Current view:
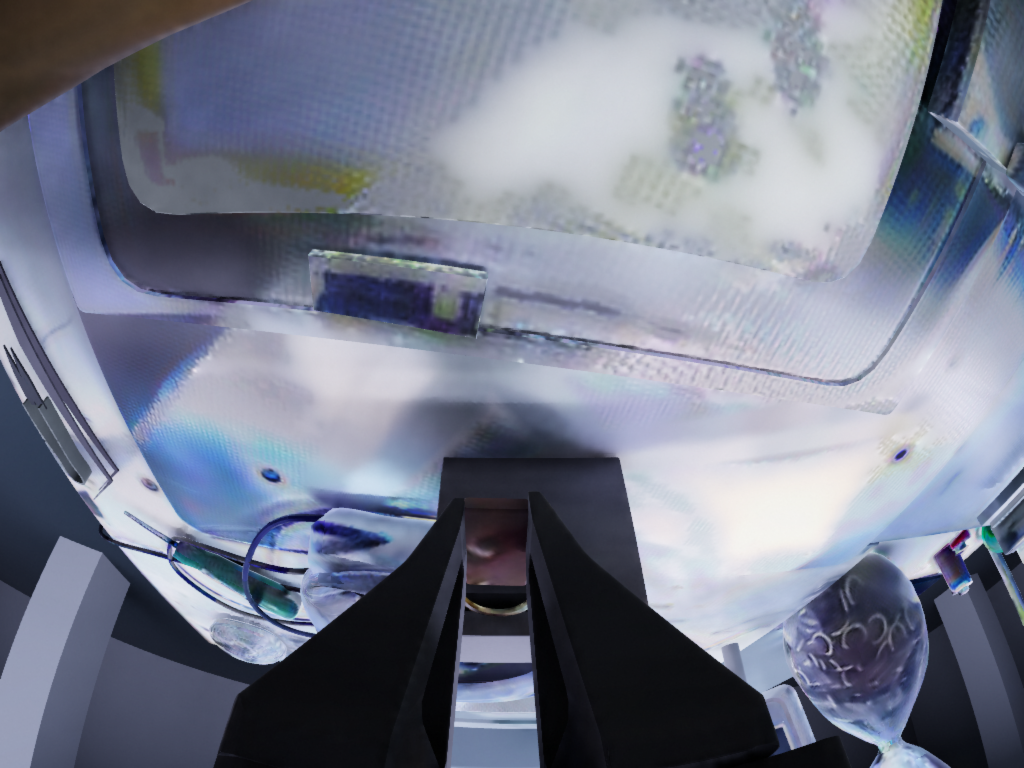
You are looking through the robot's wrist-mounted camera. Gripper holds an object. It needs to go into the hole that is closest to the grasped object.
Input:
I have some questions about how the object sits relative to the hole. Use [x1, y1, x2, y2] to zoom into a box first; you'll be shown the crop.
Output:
[370, 450, 560, 640]
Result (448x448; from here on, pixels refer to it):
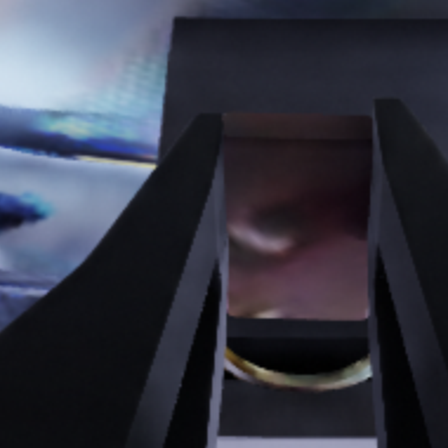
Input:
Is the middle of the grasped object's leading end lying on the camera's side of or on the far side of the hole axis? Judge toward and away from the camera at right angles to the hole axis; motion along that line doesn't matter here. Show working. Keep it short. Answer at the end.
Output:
Leading end at (299,389), hole at (298,359)
Gap along the axis ≈ 0.3 mm
Pushed straight in, it lands at (299,389)
Its miss has a component of 30.7 px towards the camera
Scale that way ≈ 7.0 px/mm
Offset = 30.7 / 7.0 = 4.4 mm
=> camera's side
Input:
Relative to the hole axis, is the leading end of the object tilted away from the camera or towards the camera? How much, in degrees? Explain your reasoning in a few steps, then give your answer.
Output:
If it were straight, the object would be seen about 22° from end-on
It's seen about 33° from end-on
Its back end leans 33 - 22 = 11° away from the camera, so its leading end points towards the camera
=> towards, 11°
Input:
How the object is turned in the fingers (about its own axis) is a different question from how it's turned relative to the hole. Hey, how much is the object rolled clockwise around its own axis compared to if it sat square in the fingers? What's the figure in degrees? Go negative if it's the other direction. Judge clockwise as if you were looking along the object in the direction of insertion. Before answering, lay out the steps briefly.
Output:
Across its leading end, its midline runs from (255,387) to (344,389)
Square in the fingers, that would run from (255,388) to (344,389)
So it's rolled about 2° clockwise
=> 2
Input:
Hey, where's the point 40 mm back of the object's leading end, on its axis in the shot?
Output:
(297,173)
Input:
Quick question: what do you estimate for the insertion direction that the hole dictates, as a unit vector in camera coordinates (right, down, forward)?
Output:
[-0.02, 0.76, 0.65]
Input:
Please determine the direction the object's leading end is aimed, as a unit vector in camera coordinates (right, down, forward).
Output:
[-0.02, 0.88, 0.48]
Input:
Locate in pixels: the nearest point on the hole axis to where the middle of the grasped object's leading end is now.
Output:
(298,358)
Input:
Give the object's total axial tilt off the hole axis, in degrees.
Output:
12°
